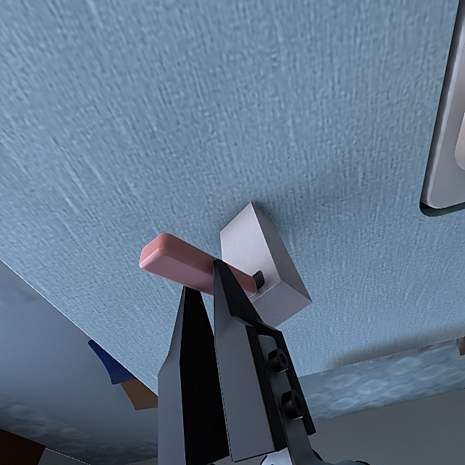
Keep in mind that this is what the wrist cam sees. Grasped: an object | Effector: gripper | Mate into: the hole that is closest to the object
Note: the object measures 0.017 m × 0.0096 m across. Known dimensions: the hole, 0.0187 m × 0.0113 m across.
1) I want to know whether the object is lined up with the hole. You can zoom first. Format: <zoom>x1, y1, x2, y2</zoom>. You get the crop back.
<zoom>140, 200, 280, 340</zoom>
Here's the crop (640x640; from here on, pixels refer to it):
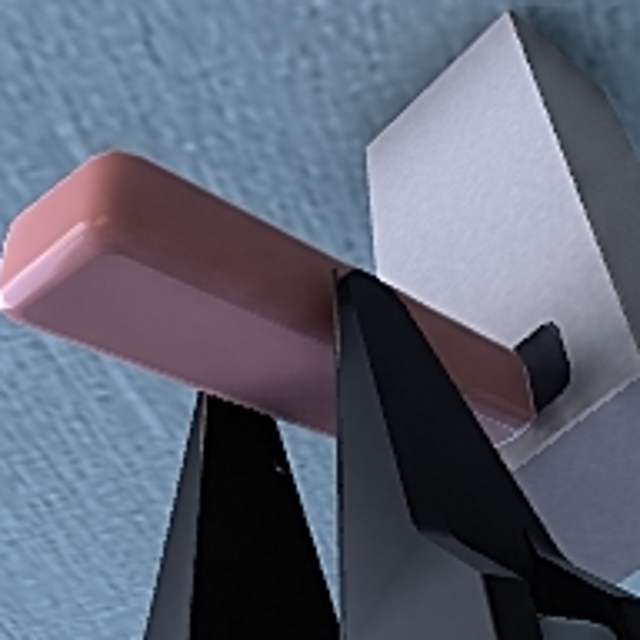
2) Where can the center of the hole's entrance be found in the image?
[506, 393]
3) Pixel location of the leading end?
[483, 419]
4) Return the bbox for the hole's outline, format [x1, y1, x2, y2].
[446, 314, 575, 475]
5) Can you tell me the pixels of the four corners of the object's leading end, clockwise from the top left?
[428, 407], [530, 357], [545, 431], [437, 480]
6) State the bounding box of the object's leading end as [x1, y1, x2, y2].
[428, 357, 545, 480]
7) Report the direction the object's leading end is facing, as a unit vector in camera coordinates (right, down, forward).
[0.65, 0.44, 0.62]
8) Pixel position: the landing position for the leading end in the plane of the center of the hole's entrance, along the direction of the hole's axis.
[492, 424]
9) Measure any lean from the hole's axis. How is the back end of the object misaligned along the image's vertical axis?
Tilted down
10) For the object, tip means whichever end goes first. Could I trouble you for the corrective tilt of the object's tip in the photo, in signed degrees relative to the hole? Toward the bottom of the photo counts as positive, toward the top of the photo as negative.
+5°
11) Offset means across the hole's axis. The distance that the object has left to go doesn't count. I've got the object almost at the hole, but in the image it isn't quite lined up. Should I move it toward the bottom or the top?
top
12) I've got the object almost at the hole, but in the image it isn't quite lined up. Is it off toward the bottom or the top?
bottom
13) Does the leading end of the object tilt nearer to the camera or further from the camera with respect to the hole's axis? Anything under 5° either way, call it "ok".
further
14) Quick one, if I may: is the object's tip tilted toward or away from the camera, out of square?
Away
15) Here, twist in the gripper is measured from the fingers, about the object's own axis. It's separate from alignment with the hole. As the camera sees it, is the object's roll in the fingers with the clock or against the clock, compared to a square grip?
with the clock
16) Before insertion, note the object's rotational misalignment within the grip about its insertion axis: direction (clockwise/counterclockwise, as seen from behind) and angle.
Clockwise, 7°
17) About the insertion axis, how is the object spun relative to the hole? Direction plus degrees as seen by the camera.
CW 11°
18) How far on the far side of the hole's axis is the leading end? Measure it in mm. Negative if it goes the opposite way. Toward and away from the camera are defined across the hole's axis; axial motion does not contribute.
-0.6
